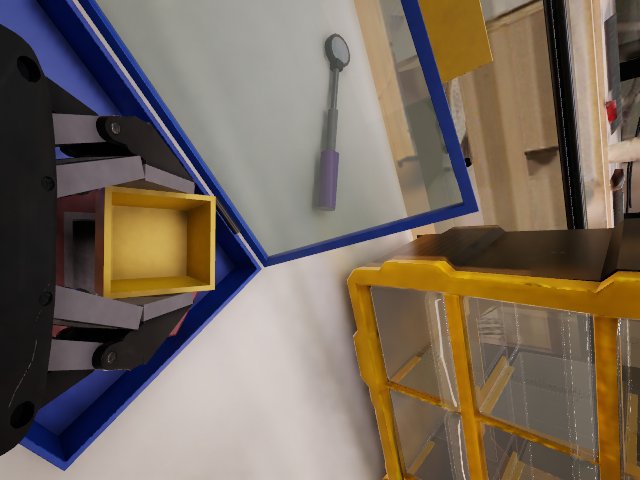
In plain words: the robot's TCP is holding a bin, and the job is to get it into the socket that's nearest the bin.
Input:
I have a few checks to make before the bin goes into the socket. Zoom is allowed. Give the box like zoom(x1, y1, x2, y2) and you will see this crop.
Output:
zoom(0, 90, 280, 370)
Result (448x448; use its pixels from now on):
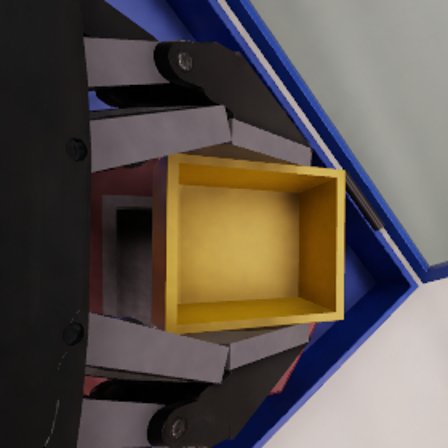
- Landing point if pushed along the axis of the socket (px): (216, 244)
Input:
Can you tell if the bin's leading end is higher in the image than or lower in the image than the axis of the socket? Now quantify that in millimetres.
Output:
11.6 mm higher
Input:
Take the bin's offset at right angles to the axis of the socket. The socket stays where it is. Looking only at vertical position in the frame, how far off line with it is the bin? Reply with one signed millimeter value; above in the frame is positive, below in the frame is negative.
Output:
+11.6 mm
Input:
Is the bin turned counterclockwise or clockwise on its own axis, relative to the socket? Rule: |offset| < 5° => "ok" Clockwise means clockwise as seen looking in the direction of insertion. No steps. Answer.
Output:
ok
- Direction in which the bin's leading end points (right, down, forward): [-0.65, 0.01, 0.76]
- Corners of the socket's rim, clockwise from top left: (115, 206), (274, 211), (276, 337), (117, 359)
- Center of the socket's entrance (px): (203, 278)
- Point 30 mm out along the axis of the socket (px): (230, 282)
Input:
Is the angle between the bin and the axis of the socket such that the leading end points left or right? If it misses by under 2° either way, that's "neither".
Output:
Right
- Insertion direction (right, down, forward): [-0.70, 0.01, 0.71]
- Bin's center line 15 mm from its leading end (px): (251, 244)
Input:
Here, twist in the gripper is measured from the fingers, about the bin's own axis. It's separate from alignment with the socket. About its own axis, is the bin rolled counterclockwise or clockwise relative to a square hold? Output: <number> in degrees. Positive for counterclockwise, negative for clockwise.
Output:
0
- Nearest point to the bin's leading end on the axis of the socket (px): (225, 281)
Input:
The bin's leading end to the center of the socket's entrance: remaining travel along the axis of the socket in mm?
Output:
Unclear from nearly end-on: about 10 to 33 mm. A side view would help.
